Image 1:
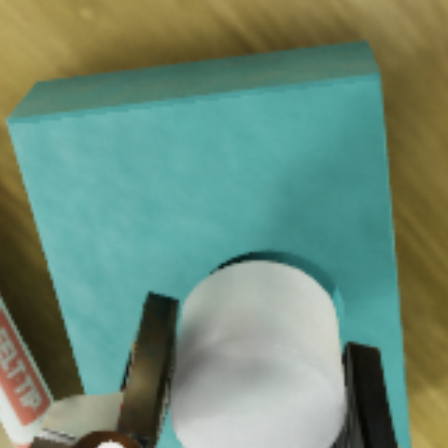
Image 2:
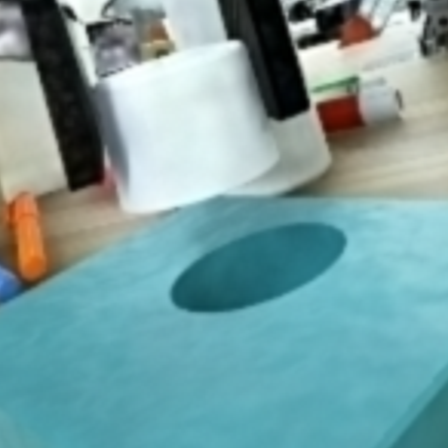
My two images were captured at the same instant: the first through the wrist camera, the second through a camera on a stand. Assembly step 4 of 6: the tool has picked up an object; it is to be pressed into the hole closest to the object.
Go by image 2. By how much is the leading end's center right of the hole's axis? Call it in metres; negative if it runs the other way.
-0.0064
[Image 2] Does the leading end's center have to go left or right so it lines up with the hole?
Right
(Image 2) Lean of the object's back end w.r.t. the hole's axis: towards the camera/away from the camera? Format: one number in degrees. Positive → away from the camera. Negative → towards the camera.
0
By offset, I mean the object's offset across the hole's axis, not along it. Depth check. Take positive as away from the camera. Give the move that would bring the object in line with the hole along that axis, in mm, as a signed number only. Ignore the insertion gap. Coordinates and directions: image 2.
-7.8
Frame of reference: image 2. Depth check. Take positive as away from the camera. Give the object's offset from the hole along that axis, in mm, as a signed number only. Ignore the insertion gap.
+7.8
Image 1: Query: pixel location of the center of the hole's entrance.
(268, 314)
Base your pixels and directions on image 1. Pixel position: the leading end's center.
(258, 327)
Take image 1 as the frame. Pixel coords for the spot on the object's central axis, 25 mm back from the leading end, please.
(258, 412)
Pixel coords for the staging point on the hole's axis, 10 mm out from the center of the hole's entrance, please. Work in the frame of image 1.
(268, 341)
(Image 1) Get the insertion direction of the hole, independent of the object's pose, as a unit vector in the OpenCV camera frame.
[-0.01, -0.39, 0.92]
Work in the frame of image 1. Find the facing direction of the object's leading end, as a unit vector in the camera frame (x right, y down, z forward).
[-0.02, -0.39, 0.92]
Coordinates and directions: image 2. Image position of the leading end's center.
(201, 179)
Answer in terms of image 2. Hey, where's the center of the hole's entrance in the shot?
(258, 263)
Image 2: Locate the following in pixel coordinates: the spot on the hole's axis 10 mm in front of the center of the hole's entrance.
(243, 214)
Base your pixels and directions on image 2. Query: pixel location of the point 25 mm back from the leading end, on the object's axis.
(169, 64)
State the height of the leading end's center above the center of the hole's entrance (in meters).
0.0174 m
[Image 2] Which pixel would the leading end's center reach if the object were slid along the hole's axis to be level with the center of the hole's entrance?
(224, 260)
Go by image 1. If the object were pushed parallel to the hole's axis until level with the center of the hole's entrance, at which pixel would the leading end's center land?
(259, 280)
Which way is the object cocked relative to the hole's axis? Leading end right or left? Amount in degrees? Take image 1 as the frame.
Left, 1°
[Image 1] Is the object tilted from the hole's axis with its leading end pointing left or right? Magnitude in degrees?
Left, 1°
